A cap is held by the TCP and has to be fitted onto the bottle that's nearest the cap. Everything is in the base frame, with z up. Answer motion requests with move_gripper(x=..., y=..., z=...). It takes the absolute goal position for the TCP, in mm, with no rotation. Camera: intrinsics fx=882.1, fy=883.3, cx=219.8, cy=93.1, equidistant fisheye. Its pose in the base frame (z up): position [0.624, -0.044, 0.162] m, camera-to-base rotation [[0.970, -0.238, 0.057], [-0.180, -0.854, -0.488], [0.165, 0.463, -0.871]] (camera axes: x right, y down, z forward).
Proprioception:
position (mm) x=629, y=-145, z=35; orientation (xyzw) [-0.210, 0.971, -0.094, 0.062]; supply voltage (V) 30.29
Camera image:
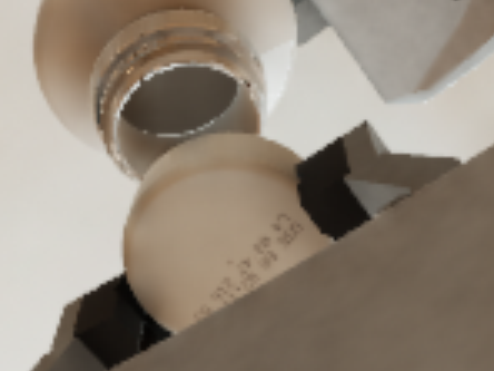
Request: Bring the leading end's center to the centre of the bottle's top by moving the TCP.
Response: move_gripper(x=626, y=-139, z=6)

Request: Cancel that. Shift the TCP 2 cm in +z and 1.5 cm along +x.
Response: move_gripper(x=644, y=-145, z=55)
